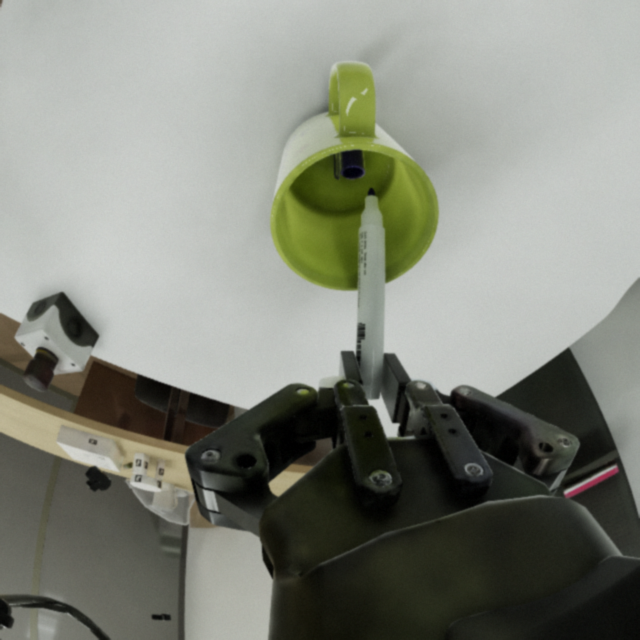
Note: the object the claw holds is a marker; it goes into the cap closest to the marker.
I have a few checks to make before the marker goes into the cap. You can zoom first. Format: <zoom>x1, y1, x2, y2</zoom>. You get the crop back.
<zoom>320, 140, 420, 240</zoom>
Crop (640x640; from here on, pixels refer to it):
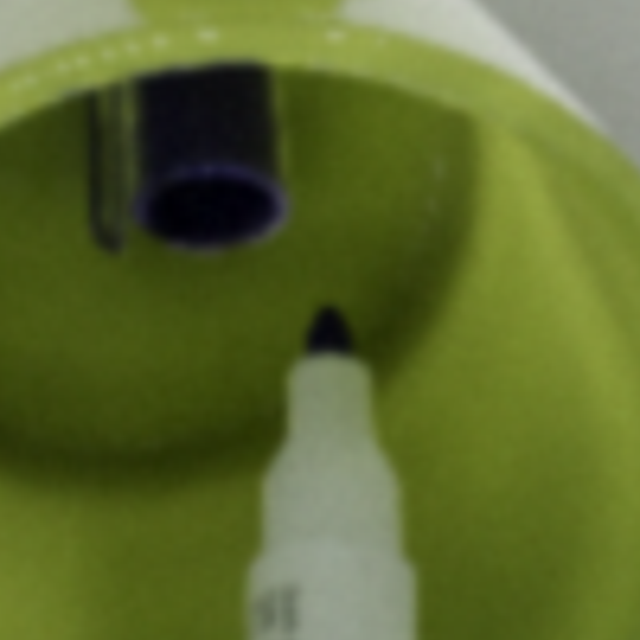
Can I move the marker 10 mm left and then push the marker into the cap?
Not yet. Tilt the marker's rear end 4 degrees right, pivoting on its leading end. Then make that move, and slide it straight in.
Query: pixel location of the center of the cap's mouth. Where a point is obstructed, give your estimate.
[211, 212]
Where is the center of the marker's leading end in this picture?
[328, 306]
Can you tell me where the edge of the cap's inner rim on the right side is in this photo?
[280, 207]
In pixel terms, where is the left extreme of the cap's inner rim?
[143, 218]
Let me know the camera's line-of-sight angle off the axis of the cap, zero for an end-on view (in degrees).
56
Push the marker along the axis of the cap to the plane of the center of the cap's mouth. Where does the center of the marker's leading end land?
[318, 207]
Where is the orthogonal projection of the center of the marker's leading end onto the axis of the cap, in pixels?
[219, 311]
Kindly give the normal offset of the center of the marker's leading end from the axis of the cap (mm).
10
